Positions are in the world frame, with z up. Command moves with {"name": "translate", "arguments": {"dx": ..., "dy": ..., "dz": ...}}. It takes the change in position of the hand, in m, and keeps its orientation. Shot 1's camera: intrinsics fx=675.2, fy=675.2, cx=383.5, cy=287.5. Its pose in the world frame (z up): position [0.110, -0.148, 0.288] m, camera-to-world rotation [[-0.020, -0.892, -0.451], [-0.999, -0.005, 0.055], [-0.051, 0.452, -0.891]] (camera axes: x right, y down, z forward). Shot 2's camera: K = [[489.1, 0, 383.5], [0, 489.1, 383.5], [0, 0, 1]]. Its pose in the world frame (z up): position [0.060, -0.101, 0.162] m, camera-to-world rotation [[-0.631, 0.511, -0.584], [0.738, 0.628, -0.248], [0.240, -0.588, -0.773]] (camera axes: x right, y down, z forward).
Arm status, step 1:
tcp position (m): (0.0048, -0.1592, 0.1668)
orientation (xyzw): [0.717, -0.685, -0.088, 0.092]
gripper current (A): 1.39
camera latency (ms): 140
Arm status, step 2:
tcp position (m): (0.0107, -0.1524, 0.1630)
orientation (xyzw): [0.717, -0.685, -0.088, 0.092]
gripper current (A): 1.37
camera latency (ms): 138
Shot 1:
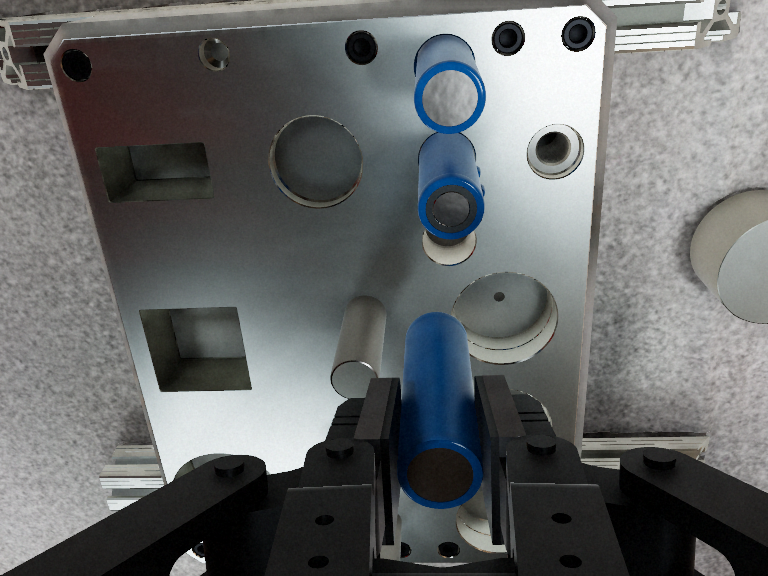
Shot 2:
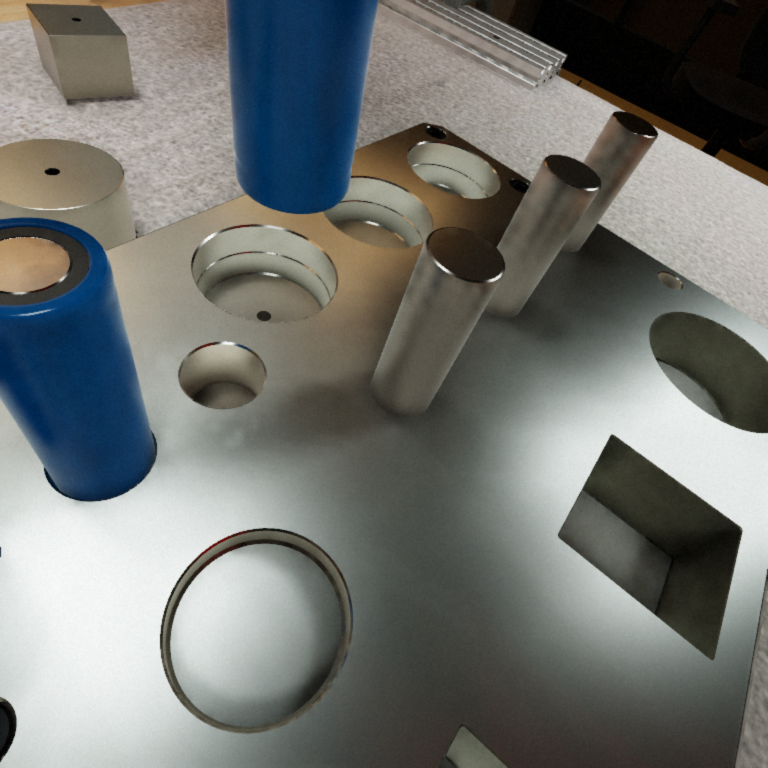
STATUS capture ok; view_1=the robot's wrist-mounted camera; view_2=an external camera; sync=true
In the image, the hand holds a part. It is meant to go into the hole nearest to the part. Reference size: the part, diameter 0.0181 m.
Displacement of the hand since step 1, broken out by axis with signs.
(0.0059, 0.0068, -0.0038)
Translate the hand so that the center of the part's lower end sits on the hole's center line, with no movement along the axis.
{"name": "translate", "arguments": {"dx": 0.0104, "dy": -0.0052, "dz": 0.0000}}
